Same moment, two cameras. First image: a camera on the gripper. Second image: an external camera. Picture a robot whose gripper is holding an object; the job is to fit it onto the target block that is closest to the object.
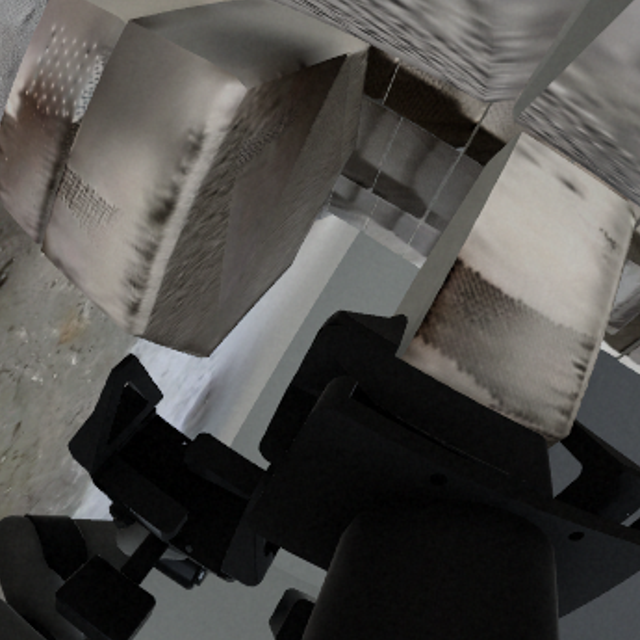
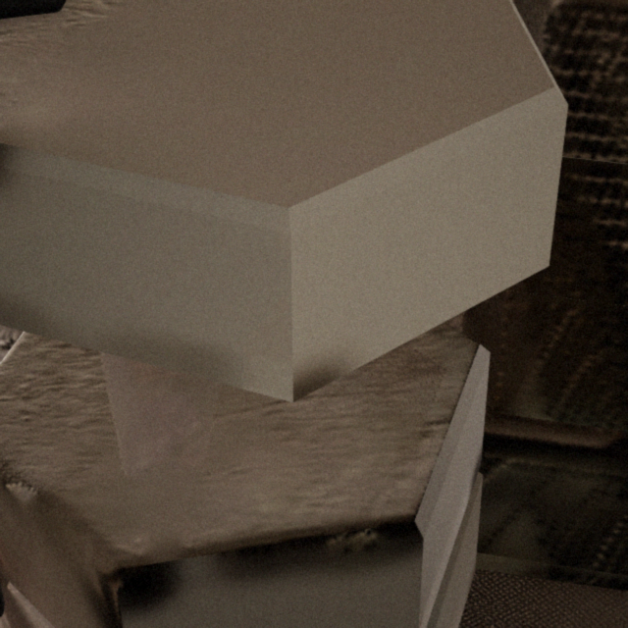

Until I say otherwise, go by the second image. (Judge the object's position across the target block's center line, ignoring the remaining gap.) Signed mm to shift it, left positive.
12.8 mm
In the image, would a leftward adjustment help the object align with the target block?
Yes
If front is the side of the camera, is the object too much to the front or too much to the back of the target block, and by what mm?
Too much to the front, 7.1 mm.
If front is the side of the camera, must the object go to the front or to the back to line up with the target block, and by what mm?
To the back, 7.1 mm.
